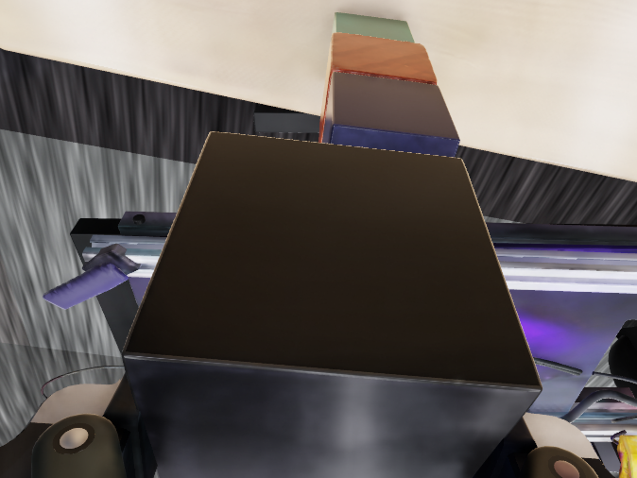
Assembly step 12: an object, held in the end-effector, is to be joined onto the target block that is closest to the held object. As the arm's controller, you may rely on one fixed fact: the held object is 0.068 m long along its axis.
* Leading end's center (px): [323, 239]
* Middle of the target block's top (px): [383, 187]
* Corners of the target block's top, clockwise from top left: [329, 125], [461, 140], [427, 238], [315, 227]
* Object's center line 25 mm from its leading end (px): [322, 301]
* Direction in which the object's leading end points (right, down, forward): [0.02, -0.68, 0.73]
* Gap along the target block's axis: 52.6 mm
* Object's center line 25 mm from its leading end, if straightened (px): [322, 300]
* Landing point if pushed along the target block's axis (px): [325, 150]
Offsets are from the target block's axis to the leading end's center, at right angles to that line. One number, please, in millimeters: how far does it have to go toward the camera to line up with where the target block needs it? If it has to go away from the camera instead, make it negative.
-19.3 mm
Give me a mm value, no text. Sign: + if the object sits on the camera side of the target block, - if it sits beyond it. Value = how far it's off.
19.3
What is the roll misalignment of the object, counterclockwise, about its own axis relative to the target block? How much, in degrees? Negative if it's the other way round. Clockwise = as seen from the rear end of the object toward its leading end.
0
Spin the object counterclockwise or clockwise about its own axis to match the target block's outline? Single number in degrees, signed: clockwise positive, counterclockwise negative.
0
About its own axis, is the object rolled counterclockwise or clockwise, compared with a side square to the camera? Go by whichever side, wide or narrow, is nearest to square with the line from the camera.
Clockwise
